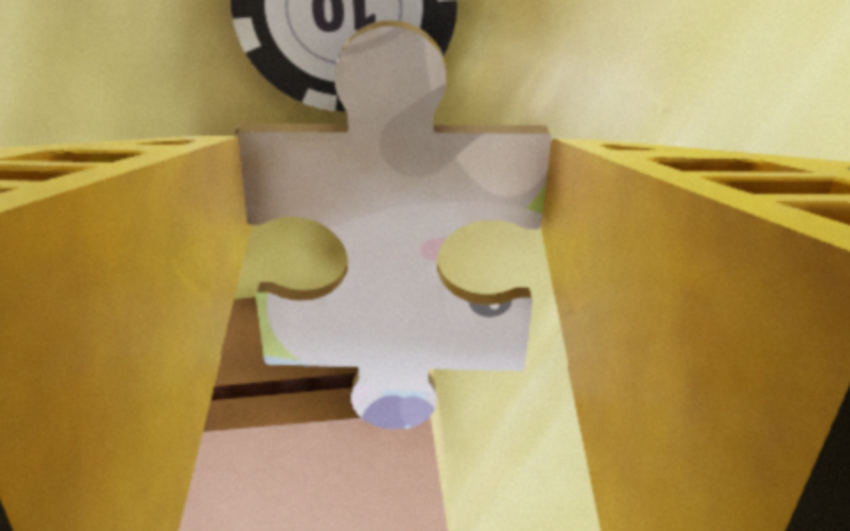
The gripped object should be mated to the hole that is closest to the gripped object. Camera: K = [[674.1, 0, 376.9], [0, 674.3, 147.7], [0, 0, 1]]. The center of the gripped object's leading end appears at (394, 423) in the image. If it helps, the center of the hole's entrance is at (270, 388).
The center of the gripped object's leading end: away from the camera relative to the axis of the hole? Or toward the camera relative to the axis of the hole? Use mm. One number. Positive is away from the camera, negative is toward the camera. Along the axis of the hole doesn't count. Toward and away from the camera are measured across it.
-18.1
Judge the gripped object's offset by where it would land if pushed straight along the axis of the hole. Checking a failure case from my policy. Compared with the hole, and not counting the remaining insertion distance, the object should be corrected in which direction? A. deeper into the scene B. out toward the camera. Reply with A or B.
A
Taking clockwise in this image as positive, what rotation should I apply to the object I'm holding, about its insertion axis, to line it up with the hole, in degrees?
-2.3°
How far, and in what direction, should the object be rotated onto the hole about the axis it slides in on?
2.3 degrees counterclockwise
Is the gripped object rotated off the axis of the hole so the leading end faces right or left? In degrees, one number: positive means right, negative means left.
-6.8
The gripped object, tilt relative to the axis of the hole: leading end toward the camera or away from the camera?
Away
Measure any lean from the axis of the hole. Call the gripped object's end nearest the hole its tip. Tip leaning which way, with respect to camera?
Away from the camera.
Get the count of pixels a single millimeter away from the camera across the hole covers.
3.9
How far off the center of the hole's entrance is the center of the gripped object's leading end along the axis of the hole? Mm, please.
1.8 mm
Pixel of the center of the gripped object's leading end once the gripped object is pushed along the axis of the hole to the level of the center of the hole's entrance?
(395, 430)
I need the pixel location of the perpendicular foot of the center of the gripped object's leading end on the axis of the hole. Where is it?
(268, 381)
